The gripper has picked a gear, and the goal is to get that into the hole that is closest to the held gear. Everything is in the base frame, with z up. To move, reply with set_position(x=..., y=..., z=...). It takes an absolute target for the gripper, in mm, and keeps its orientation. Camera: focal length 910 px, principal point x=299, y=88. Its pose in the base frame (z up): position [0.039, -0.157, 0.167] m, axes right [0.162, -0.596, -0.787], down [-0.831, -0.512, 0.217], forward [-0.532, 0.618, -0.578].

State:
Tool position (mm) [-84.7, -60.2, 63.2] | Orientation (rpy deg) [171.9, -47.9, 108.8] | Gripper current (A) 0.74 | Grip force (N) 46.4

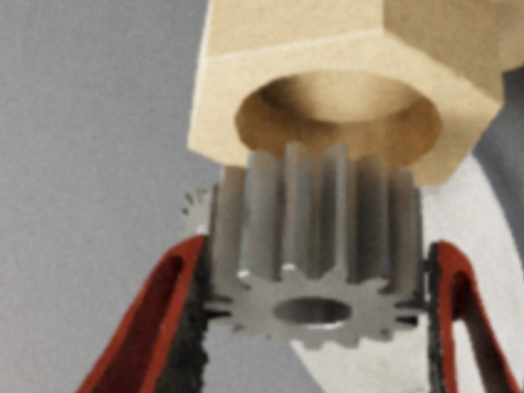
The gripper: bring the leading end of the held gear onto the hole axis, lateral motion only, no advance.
set_position(x=-80.1, y=-63.7, z=61.8)

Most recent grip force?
46.4 N

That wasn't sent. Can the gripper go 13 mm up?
set_position(x=-84.7, y=-60.2, z=76.2)
